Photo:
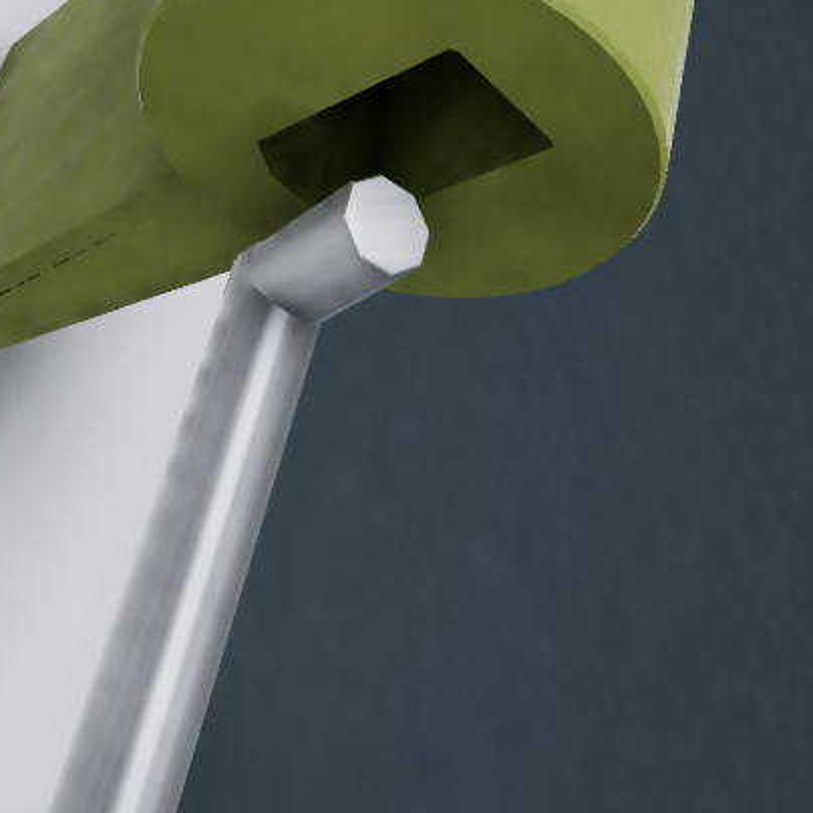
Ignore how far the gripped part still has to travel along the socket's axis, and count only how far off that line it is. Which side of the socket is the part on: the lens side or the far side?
the far side
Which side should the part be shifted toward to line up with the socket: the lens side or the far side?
the lens side
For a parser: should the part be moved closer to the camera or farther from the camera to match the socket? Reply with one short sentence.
It should be moved closer to the camera.
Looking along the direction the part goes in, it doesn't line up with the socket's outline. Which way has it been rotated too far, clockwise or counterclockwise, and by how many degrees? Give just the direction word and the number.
counterclockwise 10.0
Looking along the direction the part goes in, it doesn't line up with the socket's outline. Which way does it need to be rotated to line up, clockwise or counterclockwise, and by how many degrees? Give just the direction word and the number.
clockwise 10.0
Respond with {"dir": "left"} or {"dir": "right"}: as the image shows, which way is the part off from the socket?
{"dir": "left"}
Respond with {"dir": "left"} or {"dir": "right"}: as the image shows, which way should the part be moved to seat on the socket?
{"dir": "right"}
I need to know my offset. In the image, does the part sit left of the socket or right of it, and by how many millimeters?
Left of it, 3 mm
